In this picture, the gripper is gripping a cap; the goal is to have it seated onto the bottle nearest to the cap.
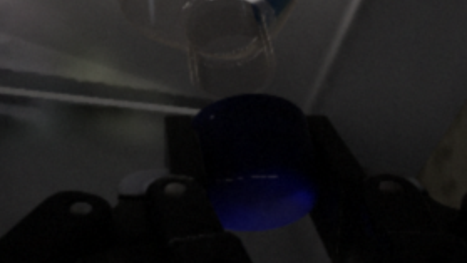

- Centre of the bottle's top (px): [232, 70]
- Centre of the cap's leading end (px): [246, 129]
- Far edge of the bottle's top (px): [238, 102]
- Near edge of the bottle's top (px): [225, 35]
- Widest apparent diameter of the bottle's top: 87 px
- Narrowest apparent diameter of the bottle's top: 67 px
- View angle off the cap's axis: 56 degrees
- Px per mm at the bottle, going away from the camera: 2.7
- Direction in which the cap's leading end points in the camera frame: [-0.02, -0.72, 0.70]

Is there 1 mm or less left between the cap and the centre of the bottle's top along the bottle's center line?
No
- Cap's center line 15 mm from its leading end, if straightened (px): [255, 173]
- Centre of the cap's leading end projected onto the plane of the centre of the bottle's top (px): [236, 74]

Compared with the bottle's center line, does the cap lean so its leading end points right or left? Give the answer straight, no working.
Right

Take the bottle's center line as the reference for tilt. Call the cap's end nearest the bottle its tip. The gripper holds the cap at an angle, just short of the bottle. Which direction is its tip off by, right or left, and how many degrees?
Right, 3 degrees

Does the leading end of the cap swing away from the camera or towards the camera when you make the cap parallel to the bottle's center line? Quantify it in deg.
10 degrees away

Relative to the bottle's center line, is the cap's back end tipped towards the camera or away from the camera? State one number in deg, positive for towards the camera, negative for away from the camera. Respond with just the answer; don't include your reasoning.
-10

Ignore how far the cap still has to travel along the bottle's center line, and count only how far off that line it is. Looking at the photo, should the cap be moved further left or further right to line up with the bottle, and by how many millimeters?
Further left, 0.8 mm

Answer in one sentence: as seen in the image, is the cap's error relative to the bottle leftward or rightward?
Its error is rightward.

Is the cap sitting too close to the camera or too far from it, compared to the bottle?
Too far

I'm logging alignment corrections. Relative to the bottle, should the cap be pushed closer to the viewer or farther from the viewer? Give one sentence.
It should be pushed closer to the viewer.
